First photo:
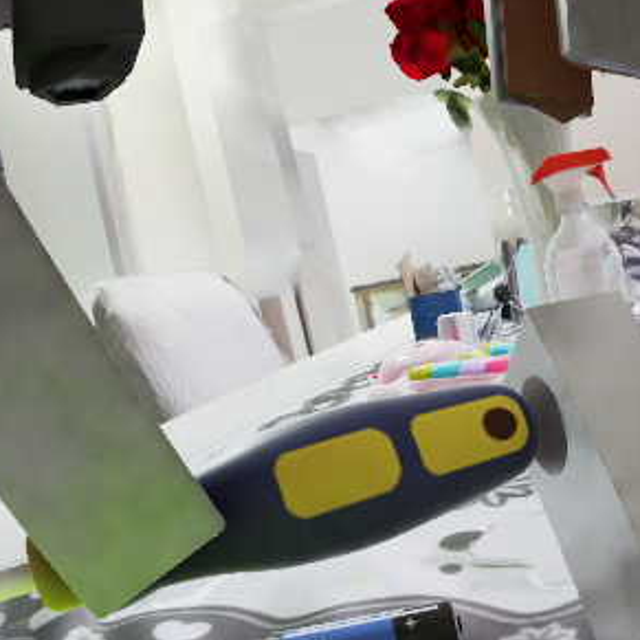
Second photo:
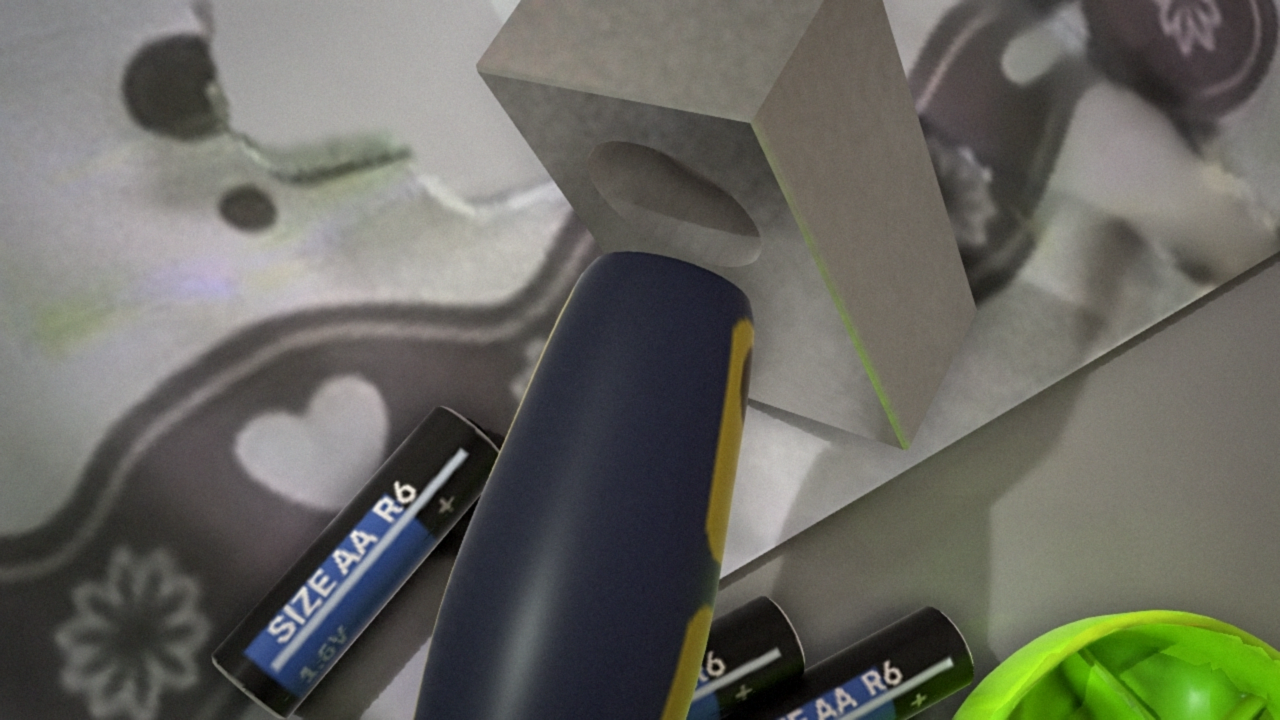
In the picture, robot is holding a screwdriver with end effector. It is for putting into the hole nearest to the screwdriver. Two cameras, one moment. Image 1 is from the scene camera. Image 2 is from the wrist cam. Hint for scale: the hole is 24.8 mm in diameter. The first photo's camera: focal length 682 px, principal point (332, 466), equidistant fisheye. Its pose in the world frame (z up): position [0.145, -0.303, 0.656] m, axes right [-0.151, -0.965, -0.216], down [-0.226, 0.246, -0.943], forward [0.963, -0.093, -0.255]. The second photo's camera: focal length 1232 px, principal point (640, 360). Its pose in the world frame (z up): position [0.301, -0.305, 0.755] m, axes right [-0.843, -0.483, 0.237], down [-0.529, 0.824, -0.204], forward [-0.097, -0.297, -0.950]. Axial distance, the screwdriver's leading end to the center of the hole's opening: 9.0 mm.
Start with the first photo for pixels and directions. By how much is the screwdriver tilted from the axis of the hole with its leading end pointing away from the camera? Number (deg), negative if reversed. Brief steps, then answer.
If it were straight, the screwdriver would be seen about 69° from end-on
It's seen about 56° from end-on
Its tail end leans 69 - 56 = 13° toward the camera, so its leading end points away from the camera
Final answer: +13
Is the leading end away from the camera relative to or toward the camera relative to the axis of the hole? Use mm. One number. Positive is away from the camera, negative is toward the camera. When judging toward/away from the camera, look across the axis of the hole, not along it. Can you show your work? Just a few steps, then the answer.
The first photo: leading end at (515, 426), hole at (542, 425)
The second photo: leading end at (674, 277), hole at (672, 206)
Let g be the gap along the axis, d the offset away from the first photo's camera, and s the offset downward in the first photo
s ≈ -1.5 mm
In the first photo it looks 6.3 mm out along the axis: 0.92 g + 0.4 d = 6.3
In the second photo it looks 4.6 mm across the axis (right is positive): -0.98 d + 0.21 s = 4.6
Solving: g = 9.0 mm, d = -5.0 mm
Final answer: -5.0
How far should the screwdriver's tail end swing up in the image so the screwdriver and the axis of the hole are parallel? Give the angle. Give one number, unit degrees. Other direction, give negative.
+2
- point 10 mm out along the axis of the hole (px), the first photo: (505, 435)
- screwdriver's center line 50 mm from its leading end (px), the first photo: (316, 488)
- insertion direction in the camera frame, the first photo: [0.96, -0.25, 0.09]
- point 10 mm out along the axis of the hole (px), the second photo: (634, 270)
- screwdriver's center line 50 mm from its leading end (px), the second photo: (555, 688)
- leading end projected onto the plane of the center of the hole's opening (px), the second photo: (709, 219)
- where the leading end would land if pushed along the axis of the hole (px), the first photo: (549, 417)
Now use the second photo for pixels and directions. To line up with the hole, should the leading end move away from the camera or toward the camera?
away
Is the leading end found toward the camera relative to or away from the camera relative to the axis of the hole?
toward
